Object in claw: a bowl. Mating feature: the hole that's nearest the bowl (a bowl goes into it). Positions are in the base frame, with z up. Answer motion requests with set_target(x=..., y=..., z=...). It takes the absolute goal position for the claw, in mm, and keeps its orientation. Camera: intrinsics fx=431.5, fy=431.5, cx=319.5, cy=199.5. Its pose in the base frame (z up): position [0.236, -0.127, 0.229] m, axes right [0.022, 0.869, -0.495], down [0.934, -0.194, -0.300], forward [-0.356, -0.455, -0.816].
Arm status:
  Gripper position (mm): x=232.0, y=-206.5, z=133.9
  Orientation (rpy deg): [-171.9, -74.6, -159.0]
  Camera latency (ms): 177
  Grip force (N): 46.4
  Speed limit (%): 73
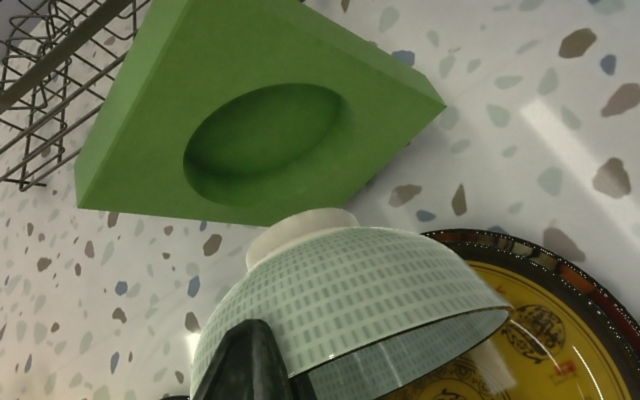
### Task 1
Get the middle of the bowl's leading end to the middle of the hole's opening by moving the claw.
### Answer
set_target(x=188.0, y=-220.8, z=134.4)

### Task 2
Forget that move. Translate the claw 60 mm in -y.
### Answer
set_target(x=232.0, y=-266.5, z=133.9)
